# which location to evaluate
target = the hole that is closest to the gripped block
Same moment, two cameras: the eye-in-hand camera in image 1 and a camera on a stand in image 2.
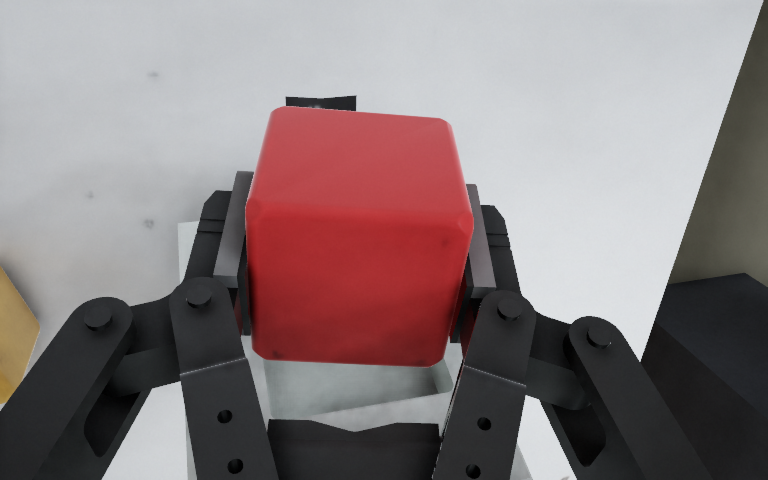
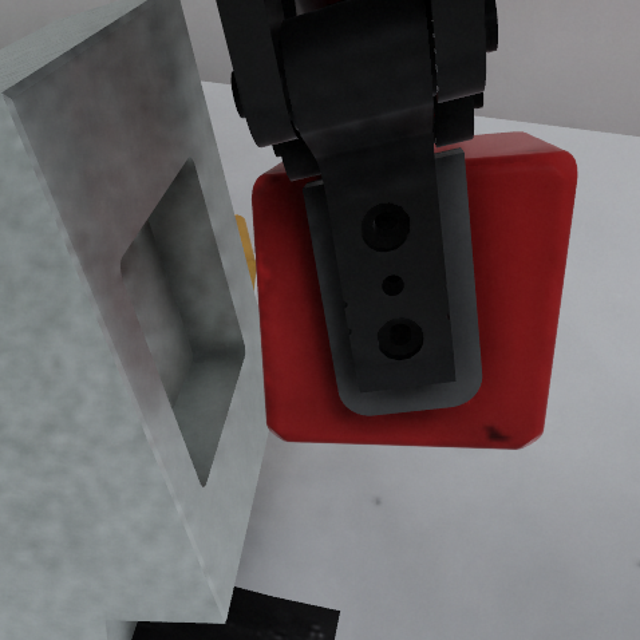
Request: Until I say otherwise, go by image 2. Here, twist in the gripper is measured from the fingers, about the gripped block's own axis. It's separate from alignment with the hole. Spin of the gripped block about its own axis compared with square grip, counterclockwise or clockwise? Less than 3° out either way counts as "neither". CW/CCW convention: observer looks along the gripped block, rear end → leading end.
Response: neither
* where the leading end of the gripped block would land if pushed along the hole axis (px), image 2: [194, 299]
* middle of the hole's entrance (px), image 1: [347, 330]
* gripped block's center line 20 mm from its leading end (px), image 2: [381, 283]
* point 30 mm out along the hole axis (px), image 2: [338, 299]

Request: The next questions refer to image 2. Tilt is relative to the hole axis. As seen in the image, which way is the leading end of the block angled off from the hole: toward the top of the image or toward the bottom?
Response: top

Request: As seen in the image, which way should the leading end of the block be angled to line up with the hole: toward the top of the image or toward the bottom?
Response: bottom
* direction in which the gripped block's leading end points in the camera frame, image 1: [-0.10, 0.78, 0.61]
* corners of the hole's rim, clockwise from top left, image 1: [251, 277], [406, 259], [456, 390], [271, 422]
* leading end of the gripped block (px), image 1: [349, 301]

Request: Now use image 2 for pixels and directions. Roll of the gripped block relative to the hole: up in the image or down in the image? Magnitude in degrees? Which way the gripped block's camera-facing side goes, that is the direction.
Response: 13.7° up

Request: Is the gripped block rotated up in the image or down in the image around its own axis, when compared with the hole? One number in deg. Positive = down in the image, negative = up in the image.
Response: -13.7

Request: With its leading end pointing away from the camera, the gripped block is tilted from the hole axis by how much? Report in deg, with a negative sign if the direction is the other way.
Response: -2.3
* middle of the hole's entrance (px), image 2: [197, 318]
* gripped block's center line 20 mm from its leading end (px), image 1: [354, 246]

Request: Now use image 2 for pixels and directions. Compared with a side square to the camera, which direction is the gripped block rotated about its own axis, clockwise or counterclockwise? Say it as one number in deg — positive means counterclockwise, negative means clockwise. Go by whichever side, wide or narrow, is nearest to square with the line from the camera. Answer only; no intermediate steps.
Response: +14.7
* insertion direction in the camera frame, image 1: [-0.11, 0.71, 0.70]
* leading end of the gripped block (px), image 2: [279, 286]
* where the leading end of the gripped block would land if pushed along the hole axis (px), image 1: [345, 341]
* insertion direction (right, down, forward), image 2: [-0.94, 0.07, 0.34]
